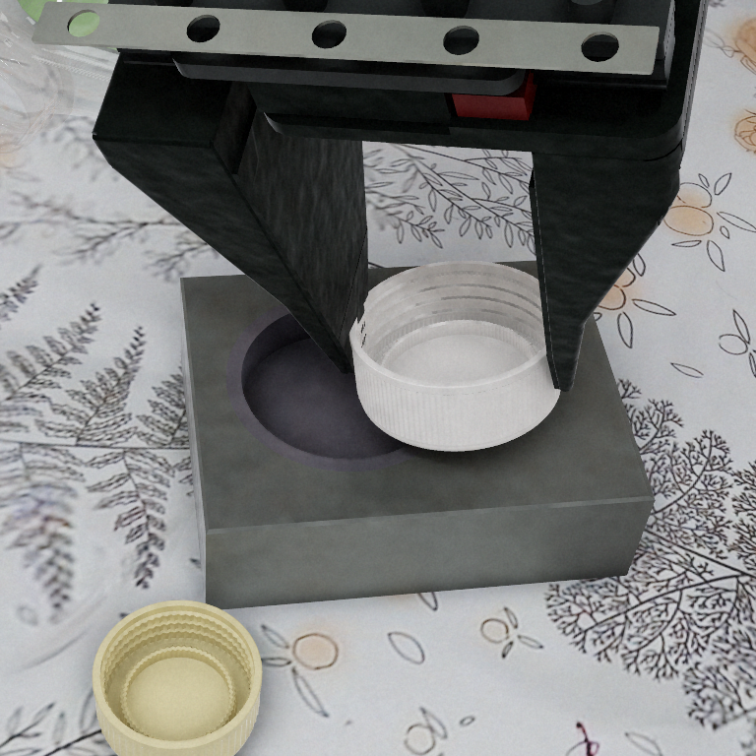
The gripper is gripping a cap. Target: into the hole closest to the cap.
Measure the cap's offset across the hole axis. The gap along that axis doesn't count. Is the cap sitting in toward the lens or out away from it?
in

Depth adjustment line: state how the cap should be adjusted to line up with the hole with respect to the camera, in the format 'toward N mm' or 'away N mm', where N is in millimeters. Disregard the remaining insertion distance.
away 4.4 mm

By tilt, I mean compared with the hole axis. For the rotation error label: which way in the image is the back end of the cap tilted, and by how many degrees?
Left, 11°

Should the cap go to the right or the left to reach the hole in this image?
The left

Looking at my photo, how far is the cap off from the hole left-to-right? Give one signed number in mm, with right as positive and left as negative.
+23.1 mm

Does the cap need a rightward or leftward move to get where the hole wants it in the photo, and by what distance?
Leftward, 23.1 mm

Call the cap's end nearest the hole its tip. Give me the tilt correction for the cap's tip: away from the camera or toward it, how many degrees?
Away from the camera, 10°

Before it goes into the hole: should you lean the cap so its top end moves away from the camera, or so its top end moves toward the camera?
toward

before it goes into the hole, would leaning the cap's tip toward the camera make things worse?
yes
